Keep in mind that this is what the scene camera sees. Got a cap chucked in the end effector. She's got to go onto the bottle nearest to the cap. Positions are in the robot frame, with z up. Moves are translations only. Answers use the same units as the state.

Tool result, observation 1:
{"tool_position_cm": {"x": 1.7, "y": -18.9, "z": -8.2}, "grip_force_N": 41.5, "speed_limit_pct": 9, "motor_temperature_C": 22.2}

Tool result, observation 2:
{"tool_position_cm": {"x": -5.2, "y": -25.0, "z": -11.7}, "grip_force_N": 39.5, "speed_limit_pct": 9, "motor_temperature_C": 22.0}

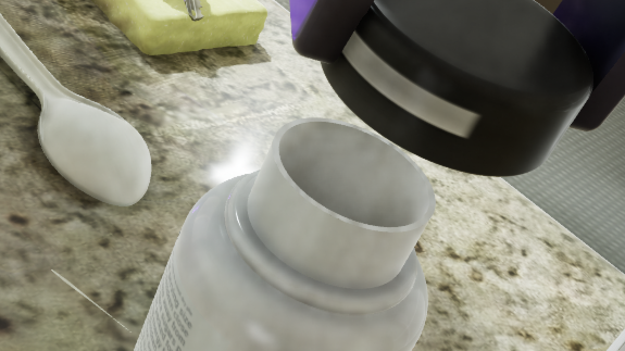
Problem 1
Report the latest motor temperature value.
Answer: 22.0 C
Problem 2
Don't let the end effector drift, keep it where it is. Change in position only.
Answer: {"x": 0.0, "y": 0.0, "z": 0.0}
